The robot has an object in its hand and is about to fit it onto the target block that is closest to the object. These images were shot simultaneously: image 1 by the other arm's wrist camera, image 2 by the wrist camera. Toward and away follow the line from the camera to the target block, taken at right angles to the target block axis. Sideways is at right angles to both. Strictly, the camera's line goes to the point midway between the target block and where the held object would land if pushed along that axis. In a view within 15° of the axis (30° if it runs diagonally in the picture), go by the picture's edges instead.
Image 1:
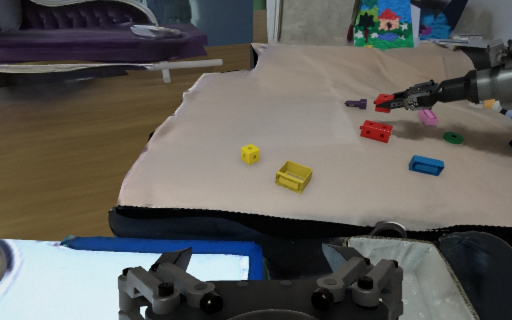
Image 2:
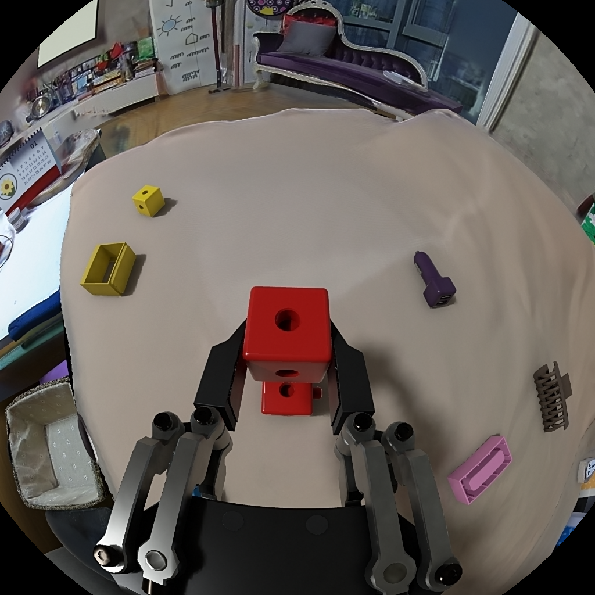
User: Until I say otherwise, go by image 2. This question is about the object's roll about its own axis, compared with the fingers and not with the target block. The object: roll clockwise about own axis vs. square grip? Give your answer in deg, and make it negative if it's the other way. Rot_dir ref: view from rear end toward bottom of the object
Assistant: -1.1
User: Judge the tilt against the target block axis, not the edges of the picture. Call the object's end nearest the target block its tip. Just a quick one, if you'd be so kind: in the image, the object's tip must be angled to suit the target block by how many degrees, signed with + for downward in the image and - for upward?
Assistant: -5.9°
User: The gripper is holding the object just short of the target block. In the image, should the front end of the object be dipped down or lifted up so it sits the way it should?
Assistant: up
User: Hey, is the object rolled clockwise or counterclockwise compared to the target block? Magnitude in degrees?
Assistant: 0.1° clockwise
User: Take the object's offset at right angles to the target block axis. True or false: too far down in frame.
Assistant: True
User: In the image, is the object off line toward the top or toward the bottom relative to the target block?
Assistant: Toward the bottom
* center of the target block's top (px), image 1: x=377, y=125
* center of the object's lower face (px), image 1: x=383, y=109
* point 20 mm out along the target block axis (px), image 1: x=379, y=118
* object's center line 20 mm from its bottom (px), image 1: x=384, y=102
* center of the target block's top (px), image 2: x=288, y=365
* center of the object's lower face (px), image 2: x=288, y=351
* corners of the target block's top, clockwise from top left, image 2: x=267, y=319, x=311, y=320, x=312, y=414, x=262, y=413
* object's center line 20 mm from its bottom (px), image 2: x=288, y=335
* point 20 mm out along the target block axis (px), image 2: x=288, y=357
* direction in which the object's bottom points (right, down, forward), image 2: [-0.03, 0.57, 0.82]
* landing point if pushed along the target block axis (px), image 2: x=288, y=369
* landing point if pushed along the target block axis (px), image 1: x=379, y=125
